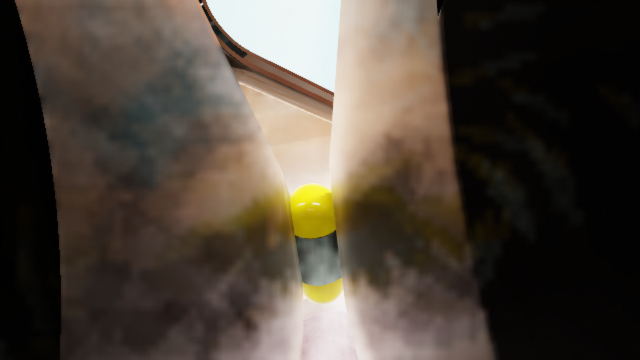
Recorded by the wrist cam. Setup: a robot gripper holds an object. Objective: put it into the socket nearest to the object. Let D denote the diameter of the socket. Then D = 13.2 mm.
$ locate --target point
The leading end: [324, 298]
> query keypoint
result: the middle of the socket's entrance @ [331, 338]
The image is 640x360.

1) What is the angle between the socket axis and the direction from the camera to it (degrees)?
44
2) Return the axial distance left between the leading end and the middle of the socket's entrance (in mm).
6
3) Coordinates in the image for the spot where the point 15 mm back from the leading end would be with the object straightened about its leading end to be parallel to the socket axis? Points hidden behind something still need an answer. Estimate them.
[315, 225]
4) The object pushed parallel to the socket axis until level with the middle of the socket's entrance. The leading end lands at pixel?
[327, 324]
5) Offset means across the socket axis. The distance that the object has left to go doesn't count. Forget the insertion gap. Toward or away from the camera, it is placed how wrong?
Too far away from the camera
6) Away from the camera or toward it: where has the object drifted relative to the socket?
Away from it
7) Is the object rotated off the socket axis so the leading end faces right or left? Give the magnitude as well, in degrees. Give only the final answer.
1 deg right
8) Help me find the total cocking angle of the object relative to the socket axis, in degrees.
1
